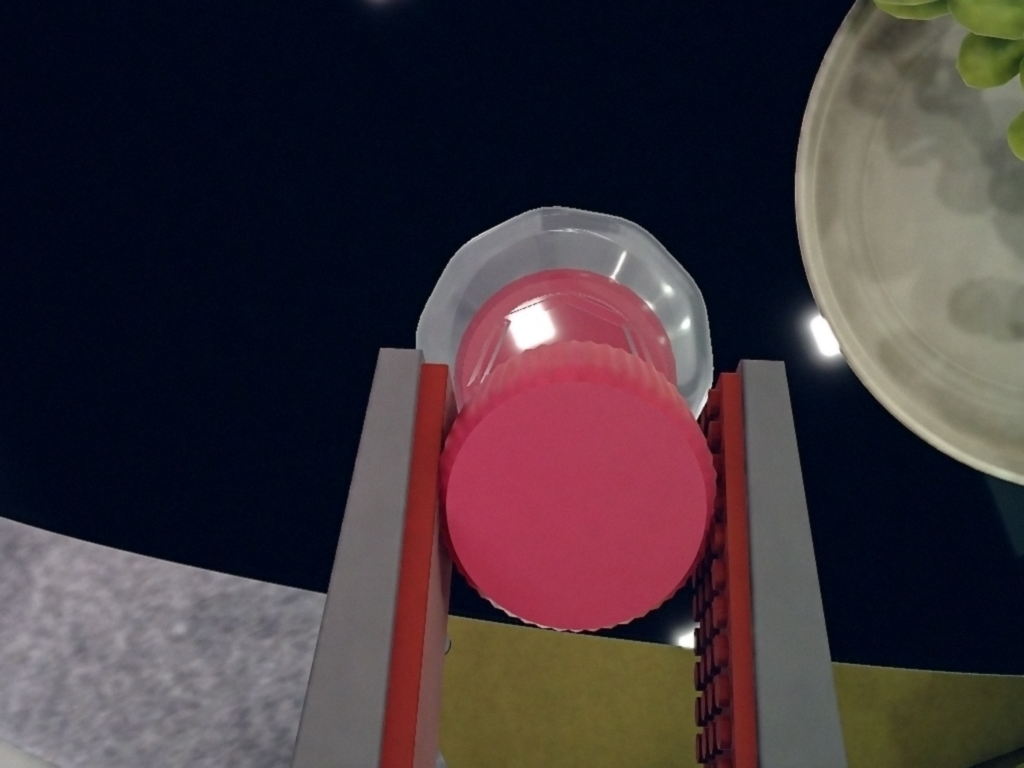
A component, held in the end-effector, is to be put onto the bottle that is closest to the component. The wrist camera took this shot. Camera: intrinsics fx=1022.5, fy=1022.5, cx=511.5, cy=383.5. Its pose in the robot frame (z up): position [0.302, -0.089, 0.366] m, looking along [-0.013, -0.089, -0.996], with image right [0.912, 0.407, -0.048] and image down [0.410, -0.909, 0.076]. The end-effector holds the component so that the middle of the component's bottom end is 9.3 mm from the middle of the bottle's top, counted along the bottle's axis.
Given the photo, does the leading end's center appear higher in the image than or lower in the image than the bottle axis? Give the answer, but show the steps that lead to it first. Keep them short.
Leading end at (574, 465), bottle at (565, 389)
Gap along the axis ≈ 9.3 mm
Pushed straight on, it lands at (573, 454)
Its miss has a component of 64.6 px toward the bottom of the picture
Scale that way ≈ 7.77 px/mm
Offset = 64.6 / 7.77 = 8.3 mm
Final answer: Lower
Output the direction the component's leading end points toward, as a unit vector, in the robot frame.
[-0.05, 0.12, -0.99]
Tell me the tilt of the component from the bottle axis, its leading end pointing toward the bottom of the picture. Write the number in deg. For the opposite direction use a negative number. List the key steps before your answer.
Leading end at (574, 465)
10 mm back along its center line: (575, 491)
If it were straight, that would be at (575, 479)
The difference has a component of 11.6 px toward the bottom of the picture
At about 9.03 px/mm, that's 11.6 / 9.03 = 1.3 mm
Its tail end leans asin(1.3 / 10) = 7° that way, so its leading end points toward the top of the picture
Final answer: -7
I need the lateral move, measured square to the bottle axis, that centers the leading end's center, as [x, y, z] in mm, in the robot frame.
[-4.4, 7.1, 0.0]
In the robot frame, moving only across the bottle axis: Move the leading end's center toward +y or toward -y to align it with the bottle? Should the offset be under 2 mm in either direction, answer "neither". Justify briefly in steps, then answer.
Move to the right ≈ -1.2 mm, along [0.91, 0.41, 0.00]
Move toward the bottom of the picture ≈ -8.3 mm, along [0.41, -0.91, 0.00]
y: -1.2 × 0.41 + -8.3 × -0.91 = 7.1 mm
Final answer: +y
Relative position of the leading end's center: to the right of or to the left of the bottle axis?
Right
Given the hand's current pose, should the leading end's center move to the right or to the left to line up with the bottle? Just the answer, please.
Left
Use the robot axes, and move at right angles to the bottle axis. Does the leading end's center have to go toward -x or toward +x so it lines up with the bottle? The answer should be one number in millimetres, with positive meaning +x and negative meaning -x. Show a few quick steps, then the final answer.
Move to the right ≈ -1.2 mm, along [0.91, 0.41, 0.00]
Move toward the bottom of the picture ≈ -8.3 mm, along [0.41, -0.91, 0.00]
x: -1.2 × 0.91 + -8.3 × 0.41 = -4.5 mm
Final answer: -4.5
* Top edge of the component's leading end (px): (575, 339)
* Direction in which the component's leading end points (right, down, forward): [0.06, -0.20, 0.98]
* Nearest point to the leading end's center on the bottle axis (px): (565, 396)
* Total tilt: 7 deg
